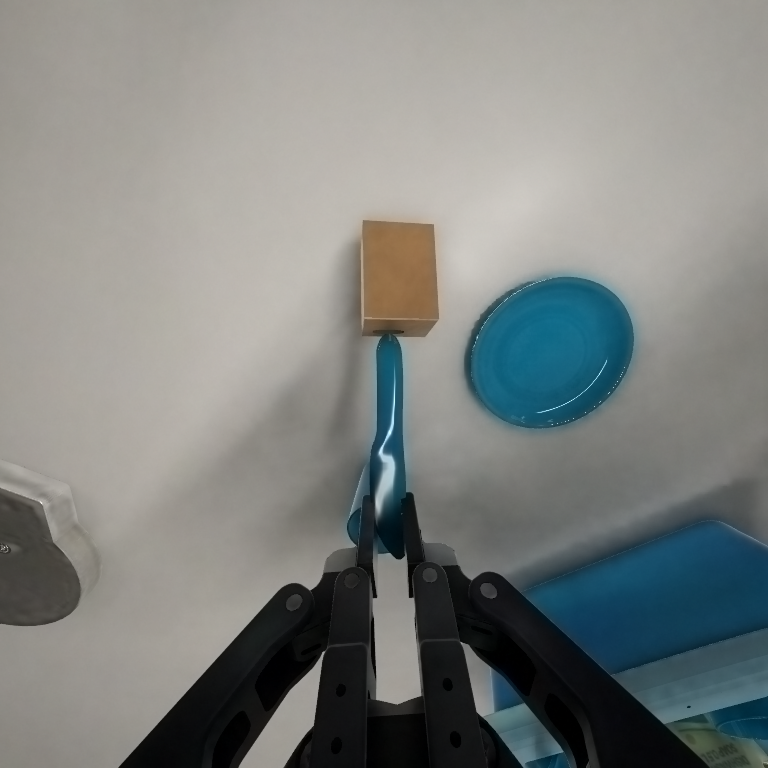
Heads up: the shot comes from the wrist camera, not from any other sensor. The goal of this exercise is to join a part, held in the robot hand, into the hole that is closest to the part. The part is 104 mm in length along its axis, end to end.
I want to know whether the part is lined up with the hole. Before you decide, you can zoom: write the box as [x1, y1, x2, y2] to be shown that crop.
[310, 300, 460, 450]
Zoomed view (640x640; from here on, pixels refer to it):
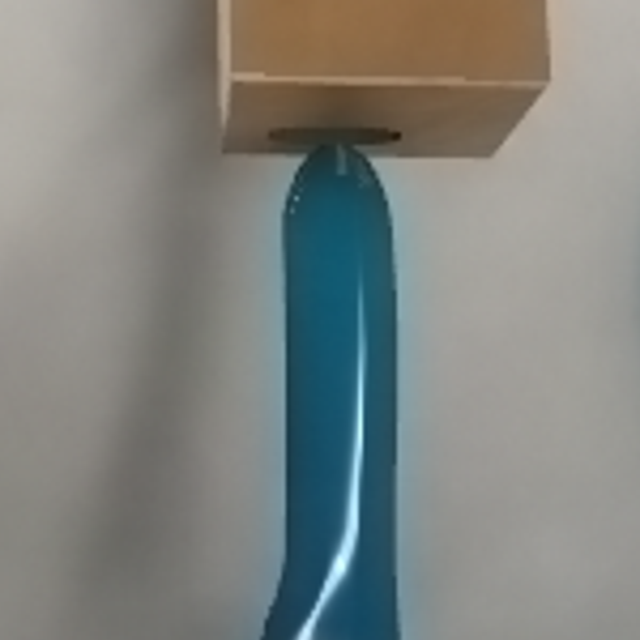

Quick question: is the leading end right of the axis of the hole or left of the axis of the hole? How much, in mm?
right, 0.1 mm

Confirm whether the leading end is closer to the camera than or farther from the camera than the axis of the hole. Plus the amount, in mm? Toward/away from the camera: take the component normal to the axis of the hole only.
farther, 0.7 mm

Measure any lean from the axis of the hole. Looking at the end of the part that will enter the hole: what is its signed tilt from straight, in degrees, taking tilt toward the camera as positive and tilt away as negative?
11°
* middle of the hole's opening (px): (334,136)
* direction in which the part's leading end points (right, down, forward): [-0.01, -1.00, -0.04]
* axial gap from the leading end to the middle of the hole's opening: 0.8 mm
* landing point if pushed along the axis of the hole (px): (335,138)
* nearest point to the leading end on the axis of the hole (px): (334,143)
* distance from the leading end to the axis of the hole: 0.7 mm
